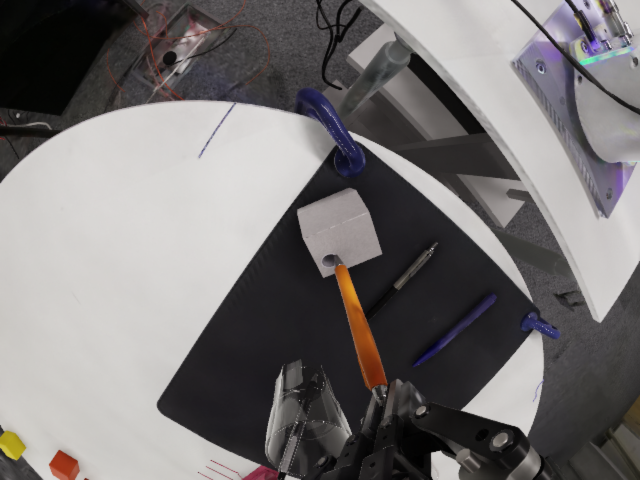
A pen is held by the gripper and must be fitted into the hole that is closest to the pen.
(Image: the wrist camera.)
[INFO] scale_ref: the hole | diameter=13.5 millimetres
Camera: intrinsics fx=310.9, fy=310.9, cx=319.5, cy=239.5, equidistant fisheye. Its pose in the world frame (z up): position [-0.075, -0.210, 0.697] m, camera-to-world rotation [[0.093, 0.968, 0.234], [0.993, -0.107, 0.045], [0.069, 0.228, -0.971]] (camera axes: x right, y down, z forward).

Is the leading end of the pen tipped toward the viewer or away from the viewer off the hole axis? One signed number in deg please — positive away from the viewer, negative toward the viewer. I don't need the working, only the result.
1
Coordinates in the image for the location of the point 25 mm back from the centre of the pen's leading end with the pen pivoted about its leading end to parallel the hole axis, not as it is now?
(343, 275)
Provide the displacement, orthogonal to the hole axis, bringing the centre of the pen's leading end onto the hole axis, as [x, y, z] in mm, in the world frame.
[5.1, -5.0, -1.8]
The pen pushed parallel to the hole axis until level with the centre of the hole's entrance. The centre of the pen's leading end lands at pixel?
(335, 254)
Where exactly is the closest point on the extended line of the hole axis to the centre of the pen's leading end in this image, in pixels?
(330, 261)
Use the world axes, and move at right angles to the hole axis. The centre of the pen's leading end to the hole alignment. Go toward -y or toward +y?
-y
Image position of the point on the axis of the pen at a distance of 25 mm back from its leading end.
(342, 275)
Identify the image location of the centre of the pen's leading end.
(336, 255)
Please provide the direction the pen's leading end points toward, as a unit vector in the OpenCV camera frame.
[-0.16, -0.57, 0.81]
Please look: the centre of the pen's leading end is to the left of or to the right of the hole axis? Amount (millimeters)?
Right, 6 mm
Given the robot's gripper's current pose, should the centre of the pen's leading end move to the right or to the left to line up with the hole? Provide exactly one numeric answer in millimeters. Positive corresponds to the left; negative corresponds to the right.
6
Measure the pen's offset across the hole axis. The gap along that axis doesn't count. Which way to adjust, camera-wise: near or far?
Far.
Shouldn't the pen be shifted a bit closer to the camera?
No
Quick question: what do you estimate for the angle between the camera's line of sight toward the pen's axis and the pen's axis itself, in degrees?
40°
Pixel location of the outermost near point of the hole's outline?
(327, 254)
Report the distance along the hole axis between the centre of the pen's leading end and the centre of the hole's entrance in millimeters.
1 mm
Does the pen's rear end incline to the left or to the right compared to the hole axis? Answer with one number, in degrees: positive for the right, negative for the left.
-1
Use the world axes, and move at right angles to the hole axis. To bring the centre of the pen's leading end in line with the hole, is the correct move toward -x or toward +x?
+x
